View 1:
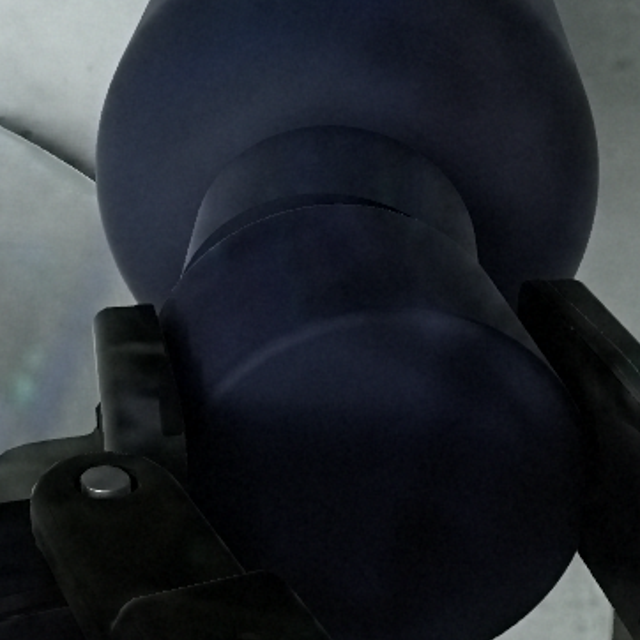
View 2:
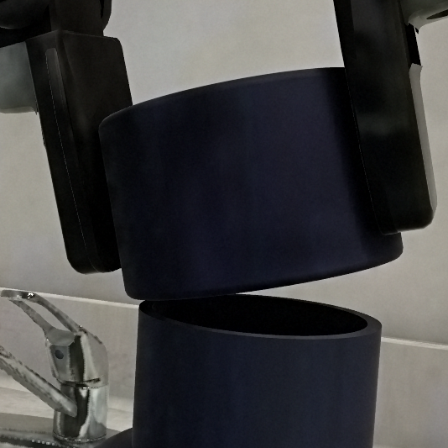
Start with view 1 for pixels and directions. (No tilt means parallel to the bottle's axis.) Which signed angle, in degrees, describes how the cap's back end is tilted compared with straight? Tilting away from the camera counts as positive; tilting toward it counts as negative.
-2.6°

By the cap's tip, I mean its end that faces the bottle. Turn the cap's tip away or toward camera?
toward

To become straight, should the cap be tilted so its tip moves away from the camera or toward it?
It should be tilted so its tip moves toward the camera.

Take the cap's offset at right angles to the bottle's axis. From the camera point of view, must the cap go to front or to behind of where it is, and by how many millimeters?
To front, 1.7 mm

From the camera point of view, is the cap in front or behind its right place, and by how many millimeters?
Behind, 1.7 mm

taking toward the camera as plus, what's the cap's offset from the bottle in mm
-1.7 mm

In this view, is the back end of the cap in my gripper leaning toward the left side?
No

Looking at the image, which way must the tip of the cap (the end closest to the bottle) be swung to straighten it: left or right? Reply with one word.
right

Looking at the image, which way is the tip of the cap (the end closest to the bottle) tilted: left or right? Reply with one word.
left
